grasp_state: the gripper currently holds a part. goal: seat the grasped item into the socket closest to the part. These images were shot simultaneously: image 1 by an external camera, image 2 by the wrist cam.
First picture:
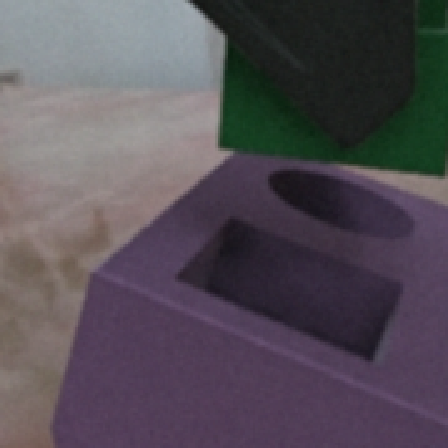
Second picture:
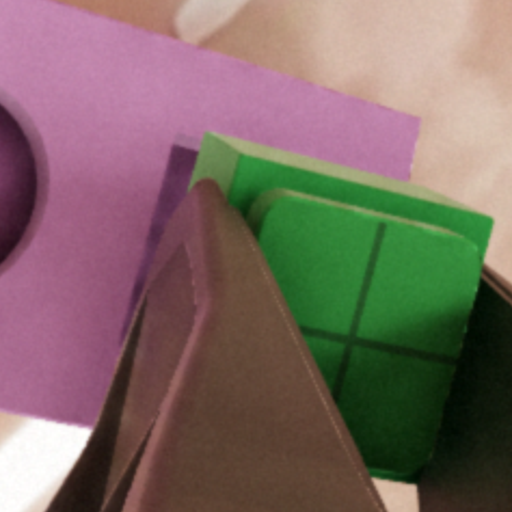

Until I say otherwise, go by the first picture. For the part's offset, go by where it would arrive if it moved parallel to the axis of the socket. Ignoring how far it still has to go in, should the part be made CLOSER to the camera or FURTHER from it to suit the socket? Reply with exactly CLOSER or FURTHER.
CLOSER

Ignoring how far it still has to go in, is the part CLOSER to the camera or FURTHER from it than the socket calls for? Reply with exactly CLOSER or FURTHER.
FURTHER

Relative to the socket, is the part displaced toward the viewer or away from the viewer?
Away from the viewer

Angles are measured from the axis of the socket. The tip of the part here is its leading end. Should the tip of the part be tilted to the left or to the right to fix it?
The tip should be tilted to the left.

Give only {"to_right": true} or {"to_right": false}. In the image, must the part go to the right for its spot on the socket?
{"to_right": true}

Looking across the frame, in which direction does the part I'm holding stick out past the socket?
To the left.

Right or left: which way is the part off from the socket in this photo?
It's off to the left.
